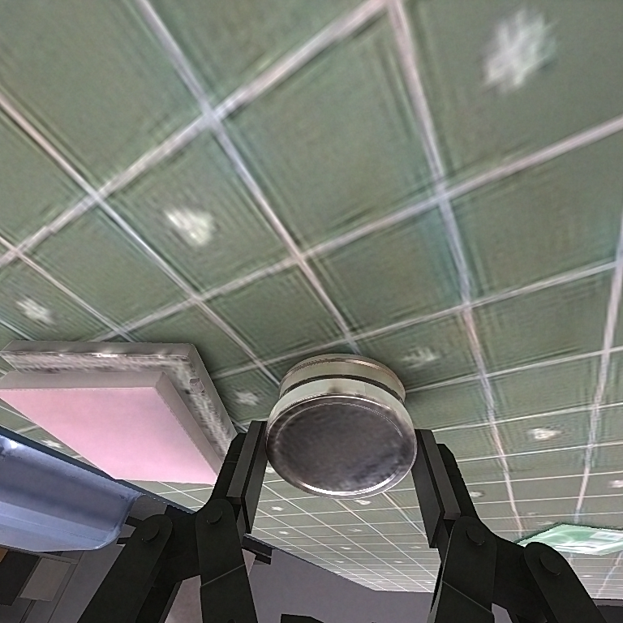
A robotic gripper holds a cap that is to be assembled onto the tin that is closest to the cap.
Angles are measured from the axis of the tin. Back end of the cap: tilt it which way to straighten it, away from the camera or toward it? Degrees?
Away from the camera, 16°
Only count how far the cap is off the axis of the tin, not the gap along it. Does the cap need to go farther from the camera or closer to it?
Farther from the camera, by 5 mm.
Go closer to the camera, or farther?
Farther.
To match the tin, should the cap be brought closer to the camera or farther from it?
Farther
